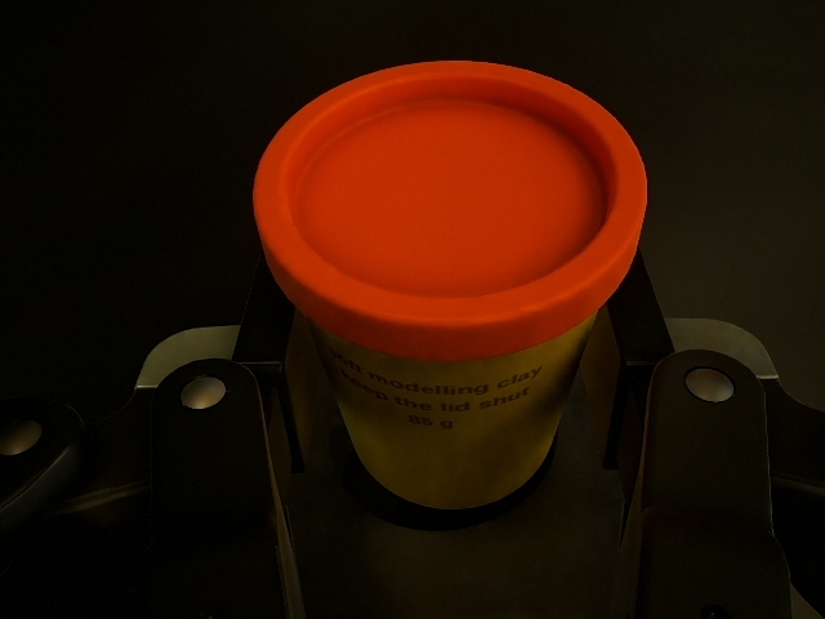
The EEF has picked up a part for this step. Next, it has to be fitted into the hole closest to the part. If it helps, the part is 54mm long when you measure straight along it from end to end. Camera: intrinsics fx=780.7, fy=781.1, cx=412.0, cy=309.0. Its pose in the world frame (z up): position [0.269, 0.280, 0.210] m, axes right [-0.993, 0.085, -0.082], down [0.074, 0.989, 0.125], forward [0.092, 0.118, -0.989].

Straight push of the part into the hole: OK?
Not yet. Swing the part's tail end 3° left and 8° away from the camera, pivoting on its leading end. Shift the part 2 mm left and 1 mm away from the camera. Then guide it straight in.

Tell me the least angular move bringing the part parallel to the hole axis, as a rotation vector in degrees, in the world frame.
[8, 2, 3]

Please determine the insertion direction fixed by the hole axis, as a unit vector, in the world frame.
[0.00, 0.83, -0.55]

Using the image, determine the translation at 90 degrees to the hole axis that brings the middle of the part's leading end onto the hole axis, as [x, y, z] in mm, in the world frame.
[2.1, -0.5, -0.7]

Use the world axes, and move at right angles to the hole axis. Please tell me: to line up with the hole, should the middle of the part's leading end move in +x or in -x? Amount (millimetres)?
+x, 2 mm

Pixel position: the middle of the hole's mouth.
(441, 427)

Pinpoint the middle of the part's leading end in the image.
(451, 412)

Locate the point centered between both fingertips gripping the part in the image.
(447, 244)

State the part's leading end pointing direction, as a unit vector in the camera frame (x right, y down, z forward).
[0.05, 0.66, 0.75]

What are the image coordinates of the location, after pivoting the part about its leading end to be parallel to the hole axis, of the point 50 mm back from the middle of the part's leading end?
(420, 166)

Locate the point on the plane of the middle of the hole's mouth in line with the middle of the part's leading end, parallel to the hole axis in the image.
(453, 430)

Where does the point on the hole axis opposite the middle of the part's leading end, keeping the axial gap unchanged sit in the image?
(439, 409)
